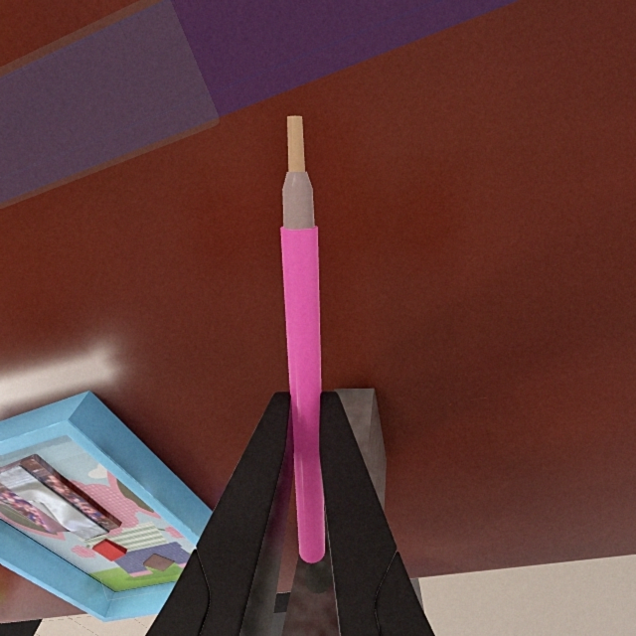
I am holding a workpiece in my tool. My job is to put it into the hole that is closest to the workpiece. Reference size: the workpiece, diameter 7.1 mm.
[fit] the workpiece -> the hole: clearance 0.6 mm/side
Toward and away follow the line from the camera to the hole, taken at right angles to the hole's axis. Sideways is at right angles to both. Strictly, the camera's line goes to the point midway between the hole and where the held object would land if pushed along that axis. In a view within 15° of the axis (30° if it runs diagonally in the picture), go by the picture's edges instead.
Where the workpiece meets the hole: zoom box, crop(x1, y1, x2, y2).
crop(250, 450, 420, 620)
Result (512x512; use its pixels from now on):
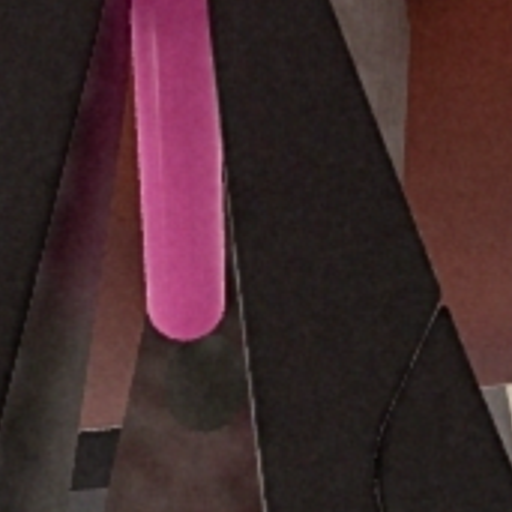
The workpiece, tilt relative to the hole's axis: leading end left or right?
Left
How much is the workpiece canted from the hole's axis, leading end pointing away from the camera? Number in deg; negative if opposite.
-6
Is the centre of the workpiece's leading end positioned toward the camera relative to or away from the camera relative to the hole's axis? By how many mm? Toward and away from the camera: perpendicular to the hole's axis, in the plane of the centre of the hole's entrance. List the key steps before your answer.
Leading end at x=185, y=302, hole at x=206, y=381
Gap along the axis ≈ 9.5 mm
Pushed straight in, it lands at x=206, y=351
Its miss has a component of 26.5 px away from the camera
Scale that way ≈ 10.88 px/mm
Offset = 26.5 / 10.88 = 2.4 mm
So: 2.4 mm away
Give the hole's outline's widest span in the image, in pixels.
100
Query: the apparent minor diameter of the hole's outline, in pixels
84
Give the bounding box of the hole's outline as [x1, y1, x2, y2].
[164, 334, 249, 432]
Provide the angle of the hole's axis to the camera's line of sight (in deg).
25
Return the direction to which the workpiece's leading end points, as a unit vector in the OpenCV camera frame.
[0.02, 0.93, 0.37]
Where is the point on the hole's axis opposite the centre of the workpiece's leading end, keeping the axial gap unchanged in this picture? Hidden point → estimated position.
x=185, y=333
